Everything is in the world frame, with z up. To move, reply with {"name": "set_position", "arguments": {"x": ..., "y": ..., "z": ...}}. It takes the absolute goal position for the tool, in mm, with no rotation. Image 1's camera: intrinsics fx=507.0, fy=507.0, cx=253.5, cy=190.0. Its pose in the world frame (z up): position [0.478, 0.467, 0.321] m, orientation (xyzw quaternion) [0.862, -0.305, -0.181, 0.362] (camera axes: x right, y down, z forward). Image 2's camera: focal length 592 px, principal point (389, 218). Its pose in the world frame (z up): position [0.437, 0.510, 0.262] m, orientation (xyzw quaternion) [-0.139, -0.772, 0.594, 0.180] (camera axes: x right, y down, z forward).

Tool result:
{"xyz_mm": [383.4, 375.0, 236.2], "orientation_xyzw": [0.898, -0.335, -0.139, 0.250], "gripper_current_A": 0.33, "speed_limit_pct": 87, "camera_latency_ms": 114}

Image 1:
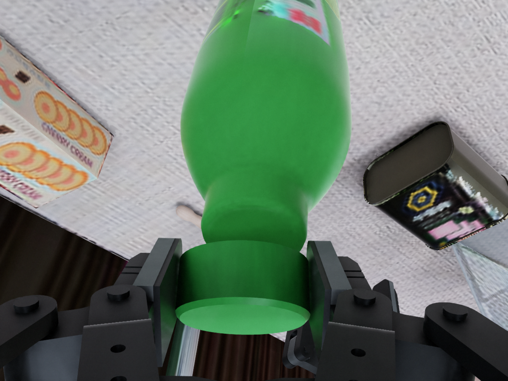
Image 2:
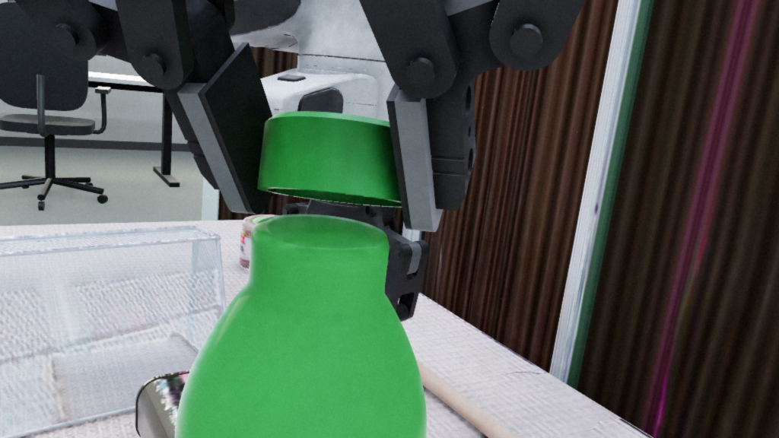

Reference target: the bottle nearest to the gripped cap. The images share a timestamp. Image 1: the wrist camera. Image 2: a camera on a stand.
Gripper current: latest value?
0.33 A

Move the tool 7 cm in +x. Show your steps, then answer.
Now at [383.4, 375.0, 236.2]
Move by [70.0, 0.0, 0.0]
x: 383.4 + 70.0 = 453.4
y: 375.0 + 0.0 = 375.0
z: 236.2 + 0.0 = 236.2
Answer: {"name": "set_position", "arguments": {"x": 453.4, "y": 375.0, "z": 236.2}}

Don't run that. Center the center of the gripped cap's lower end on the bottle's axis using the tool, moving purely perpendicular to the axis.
{"name": "set_position", "arguments": {"x": 387.6, "y": 376.7, "z": 236.2}}
